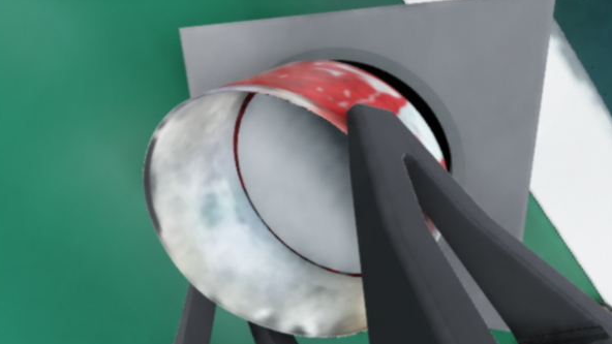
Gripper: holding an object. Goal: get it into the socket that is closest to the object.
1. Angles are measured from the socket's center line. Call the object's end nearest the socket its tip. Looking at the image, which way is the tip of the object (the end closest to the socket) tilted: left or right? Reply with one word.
right

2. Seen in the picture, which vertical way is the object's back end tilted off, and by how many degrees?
Down, 8°

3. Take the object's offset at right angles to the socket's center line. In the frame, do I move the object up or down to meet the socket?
down
